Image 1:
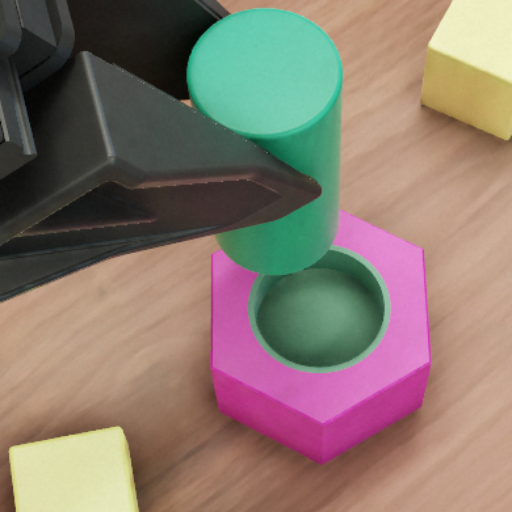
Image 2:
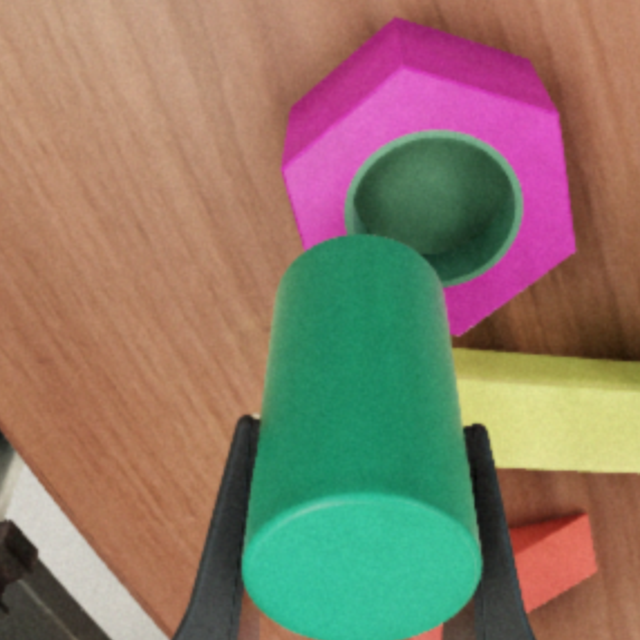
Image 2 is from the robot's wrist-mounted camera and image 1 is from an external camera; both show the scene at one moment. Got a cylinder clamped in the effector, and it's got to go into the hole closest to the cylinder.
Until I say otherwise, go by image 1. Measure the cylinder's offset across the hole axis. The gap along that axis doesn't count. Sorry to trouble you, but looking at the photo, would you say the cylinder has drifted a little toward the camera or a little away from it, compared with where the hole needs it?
away
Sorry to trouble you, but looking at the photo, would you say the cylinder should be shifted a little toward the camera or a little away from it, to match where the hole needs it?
toward
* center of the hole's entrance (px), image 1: (319, 306)
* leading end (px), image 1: (275, 219)
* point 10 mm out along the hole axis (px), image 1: (319, 290)
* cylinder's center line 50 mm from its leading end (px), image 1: (271, 100)
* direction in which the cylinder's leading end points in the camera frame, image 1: [0.00, 0.39, 0.92]
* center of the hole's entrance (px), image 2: (434, 212)
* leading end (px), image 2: (359, 306)
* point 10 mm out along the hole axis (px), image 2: (438, 238)
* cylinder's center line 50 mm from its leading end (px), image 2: (363, 513)
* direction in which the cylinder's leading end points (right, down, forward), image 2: [-0.02, -0.47, 0.88]
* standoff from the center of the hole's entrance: 24 mm
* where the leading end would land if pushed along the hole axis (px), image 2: (358, 239)
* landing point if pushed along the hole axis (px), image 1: (278, 263)
